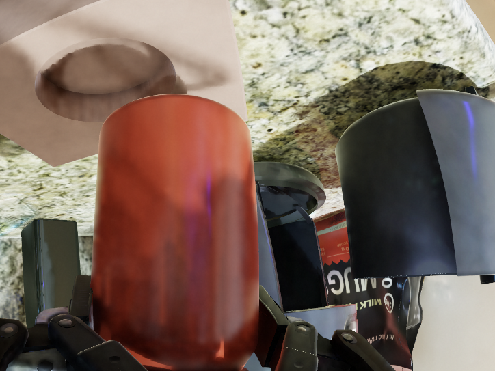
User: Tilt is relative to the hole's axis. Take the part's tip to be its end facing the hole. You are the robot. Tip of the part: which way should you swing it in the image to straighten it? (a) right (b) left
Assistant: b

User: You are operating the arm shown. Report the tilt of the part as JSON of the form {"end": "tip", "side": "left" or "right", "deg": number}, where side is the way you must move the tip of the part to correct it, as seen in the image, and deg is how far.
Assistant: {"end": "tip", "side": "left", "deg": 8}

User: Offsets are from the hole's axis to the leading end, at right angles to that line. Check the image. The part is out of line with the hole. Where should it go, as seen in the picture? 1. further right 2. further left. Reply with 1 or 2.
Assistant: 2

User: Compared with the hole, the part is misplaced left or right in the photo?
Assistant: Right

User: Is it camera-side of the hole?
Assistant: Yes.

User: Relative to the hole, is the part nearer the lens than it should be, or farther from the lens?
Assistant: Nearer
